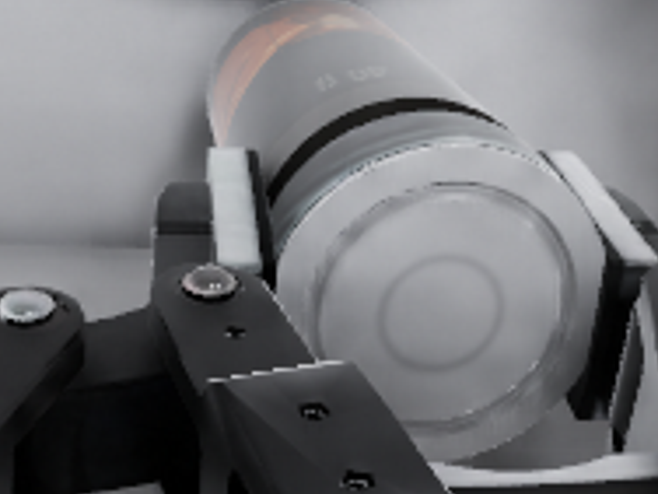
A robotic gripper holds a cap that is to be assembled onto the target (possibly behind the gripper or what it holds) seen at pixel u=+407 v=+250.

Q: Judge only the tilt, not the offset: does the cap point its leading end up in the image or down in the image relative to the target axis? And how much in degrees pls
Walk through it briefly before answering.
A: Leading end at (418, 269)
10 mm back along its center line: (436, 304)
If it were straight, that would be at (437, 300)
The difference has a component of 4.2 px down in the image
At about 8.04 px/mm, that's 4.2 / 8.04 = 0.5 mm
Its back end leans asin(0.5 / 10) = 3° that way, so its leading end points up in the image
Answer: Up, 3°
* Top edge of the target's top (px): (415, 95)
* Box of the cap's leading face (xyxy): [255, 111, 574, 411]
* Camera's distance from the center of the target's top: 16.0 cm
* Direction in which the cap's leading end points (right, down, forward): [-0.01, -0.22, 0.98]
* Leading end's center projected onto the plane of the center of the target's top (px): (405, 248)
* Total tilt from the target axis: 3°
